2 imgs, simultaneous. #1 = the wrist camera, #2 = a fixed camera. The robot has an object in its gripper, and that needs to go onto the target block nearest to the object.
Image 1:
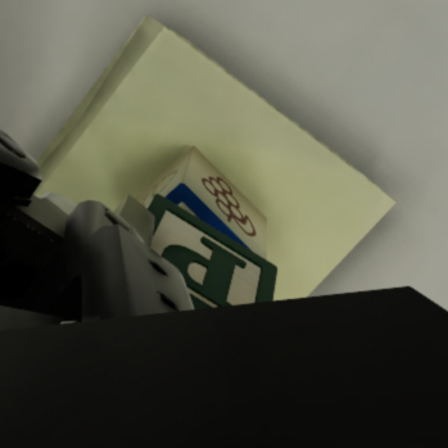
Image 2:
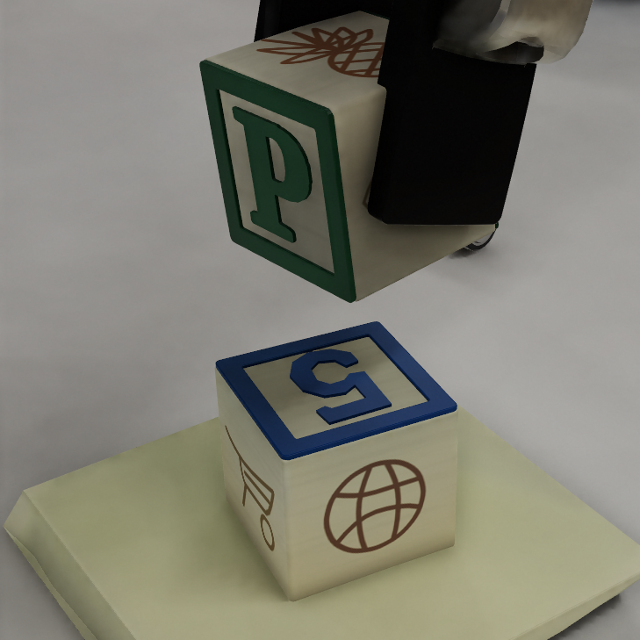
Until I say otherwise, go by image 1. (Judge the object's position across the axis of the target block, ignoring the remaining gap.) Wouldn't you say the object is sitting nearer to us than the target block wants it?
Yes

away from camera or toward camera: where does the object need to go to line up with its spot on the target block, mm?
away from camera, 7.9 mm

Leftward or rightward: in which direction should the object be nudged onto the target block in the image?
Leftward

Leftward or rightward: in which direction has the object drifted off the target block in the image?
Rightward

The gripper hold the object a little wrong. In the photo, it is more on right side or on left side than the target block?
Right side

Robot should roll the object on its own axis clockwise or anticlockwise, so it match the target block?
clockwise

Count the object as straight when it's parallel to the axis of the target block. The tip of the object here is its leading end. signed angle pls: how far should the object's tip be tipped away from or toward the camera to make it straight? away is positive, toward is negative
+3°

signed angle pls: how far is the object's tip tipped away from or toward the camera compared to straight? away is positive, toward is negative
-3°

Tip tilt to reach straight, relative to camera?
3° away from the camera.

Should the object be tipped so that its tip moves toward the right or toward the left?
Its tip should move toward the left.

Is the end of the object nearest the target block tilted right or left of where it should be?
right
